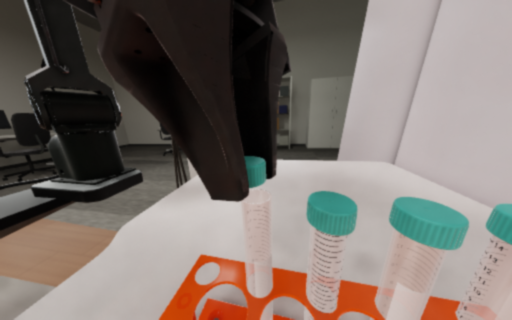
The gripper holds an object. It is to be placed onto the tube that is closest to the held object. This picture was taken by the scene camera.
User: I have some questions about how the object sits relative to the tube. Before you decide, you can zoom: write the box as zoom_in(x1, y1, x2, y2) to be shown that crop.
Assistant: zoom_in(210, 130, 310, 230)
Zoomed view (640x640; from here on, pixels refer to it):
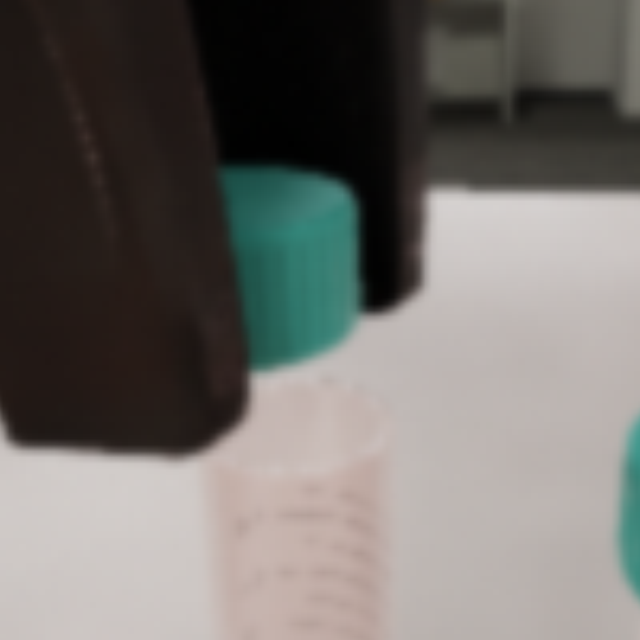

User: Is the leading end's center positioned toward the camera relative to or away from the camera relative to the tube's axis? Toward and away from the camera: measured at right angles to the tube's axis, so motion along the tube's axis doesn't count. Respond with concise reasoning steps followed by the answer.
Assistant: Leading end at [231, 319], tube at [295, 422]
Gap along the axis ≈ 8.4 mm
Pushed straight on, it lands at [236, 409]
Its miss has a component of 16.4 px away from the camera
Scale that way ≈ 5.84 px/mm
Offset = 16.4 / 5.84 = 2.8 mm
=> Away

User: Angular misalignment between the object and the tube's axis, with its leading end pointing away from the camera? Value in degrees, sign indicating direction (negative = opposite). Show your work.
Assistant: Leading end at [231, 319]
10 mm back along its center line: [225, 204]
If it were straight, that would be at [225, 204]
The difference has a component of 0.1 px away from the camera
At about 3.49 px/mm, that's 0.1 / 3.49 = 0.0 mm
Its top leans asin(0.0 / 10) = 0° that way
=> 0
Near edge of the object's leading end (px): [229, 377]
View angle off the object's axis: 67°
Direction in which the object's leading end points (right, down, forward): [0.03, 0.96, 0.27]
